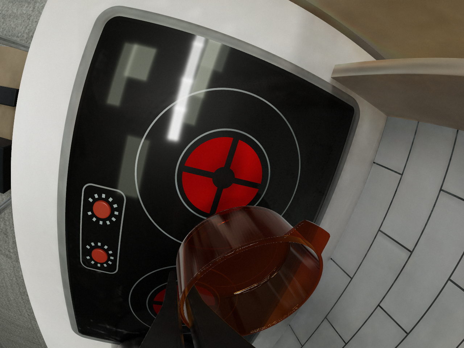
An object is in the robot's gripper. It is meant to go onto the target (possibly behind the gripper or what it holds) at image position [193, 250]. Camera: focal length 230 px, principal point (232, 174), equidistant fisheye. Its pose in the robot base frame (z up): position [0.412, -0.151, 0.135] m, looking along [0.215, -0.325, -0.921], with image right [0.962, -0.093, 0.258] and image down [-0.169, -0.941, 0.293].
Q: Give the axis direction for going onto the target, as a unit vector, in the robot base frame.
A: [0.00, 0.00, -1.00]
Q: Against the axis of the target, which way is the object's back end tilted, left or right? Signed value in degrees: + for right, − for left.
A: +1
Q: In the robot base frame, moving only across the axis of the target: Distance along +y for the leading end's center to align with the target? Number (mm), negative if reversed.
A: +2
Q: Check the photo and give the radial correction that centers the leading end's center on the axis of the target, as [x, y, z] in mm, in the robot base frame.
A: [-26.9, 2.4, 0.0]
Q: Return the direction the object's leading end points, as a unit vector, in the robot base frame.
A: [-0.03, 0.08, -1.00]
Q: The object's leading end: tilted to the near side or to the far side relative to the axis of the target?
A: Near side
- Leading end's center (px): (236, 255)
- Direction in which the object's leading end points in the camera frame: [-0.29, -0.36, 0.89]
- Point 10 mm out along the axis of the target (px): (195, 259)
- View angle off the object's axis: 46°
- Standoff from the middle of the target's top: 12 mm
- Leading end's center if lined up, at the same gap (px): (195, 261)
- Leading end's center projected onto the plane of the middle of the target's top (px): (231, 245)
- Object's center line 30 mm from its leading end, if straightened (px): (250, 286)
